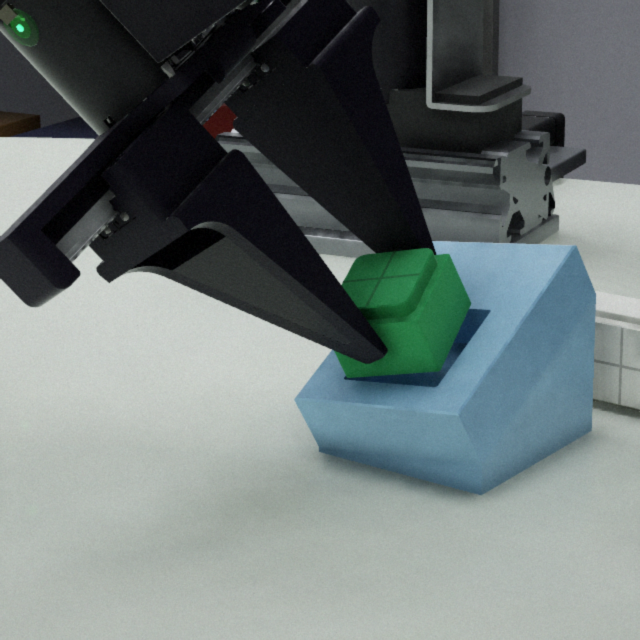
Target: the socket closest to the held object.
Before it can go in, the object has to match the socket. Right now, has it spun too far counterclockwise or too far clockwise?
counterclockwise

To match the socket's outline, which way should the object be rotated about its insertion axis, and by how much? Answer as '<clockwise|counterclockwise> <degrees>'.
clockwise 11

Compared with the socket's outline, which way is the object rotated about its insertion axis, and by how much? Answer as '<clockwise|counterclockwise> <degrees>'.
counterclockwise 11

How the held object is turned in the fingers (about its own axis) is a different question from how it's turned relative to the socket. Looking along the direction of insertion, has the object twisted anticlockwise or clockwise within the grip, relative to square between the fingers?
anticlockwise

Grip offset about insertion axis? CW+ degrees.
-13°

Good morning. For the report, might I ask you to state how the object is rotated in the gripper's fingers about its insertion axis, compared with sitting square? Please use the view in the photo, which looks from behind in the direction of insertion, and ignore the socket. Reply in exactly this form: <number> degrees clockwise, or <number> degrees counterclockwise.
13 degrees counterclockwise

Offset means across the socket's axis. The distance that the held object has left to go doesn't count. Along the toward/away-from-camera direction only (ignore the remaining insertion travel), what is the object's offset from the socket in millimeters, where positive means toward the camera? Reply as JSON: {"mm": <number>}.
{"mm": -0.9}

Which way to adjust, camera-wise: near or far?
Near.

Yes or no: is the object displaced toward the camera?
No

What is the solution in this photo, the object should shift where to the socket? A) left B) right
B
